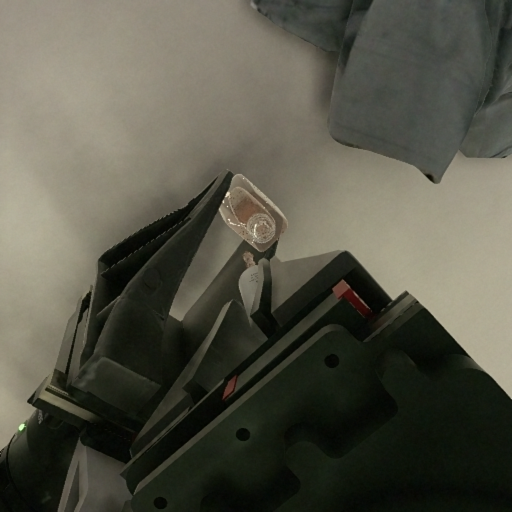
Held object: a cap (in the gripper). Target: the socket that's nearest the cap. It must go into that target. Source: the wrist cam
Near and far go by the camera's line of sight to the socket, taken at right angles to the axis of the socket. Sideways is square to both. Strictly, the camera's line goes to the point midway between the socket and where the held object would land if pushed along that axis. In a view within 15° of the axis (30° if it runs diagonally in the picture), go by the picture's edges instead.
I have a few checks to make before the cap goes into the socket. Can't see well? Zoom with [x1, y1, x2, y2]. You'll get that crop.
[190, 190, 290, 290]
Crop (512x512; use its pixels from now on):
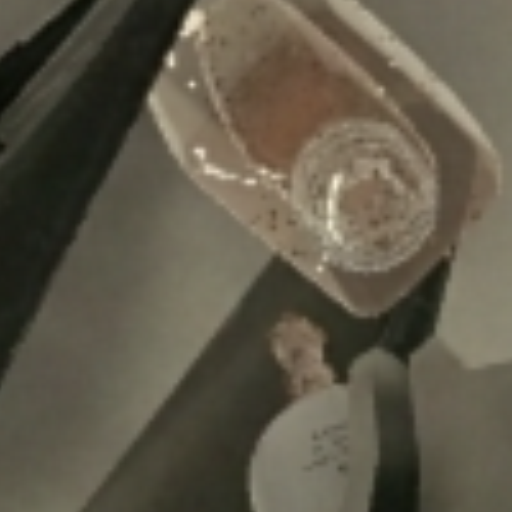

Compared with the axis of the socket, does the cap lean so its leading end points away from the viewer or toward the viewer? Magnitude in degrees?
Toward, 1 deg

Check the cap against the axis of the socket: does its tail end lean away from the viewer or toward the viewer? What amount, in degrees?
Away, 1 deg

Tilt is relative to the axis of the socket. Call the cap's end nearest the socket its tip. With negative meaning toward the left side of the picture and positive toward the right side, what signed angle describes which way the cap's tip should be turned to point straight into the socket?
-3°

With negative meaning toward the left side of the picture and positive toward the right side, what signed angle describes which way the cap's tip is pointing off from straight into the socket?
+3°

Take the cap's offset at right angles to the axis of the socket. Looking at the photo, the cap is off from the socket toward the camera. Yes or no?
No

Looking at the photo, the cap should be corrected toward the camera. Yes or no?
Yes

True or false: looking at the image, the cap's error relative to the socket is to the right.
False

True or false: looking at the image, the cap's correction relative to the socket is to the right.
True

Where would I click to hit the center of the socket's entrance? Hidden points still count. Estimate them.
(374,212)

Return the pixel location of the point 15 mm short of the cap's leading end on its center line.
(320,407)

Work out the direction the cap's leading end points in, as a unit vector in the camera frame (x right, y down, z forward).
[-0.17, -0.43, 0.89]

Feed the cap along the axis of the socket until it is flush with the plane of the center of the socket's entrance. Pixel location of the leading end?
(288,322)
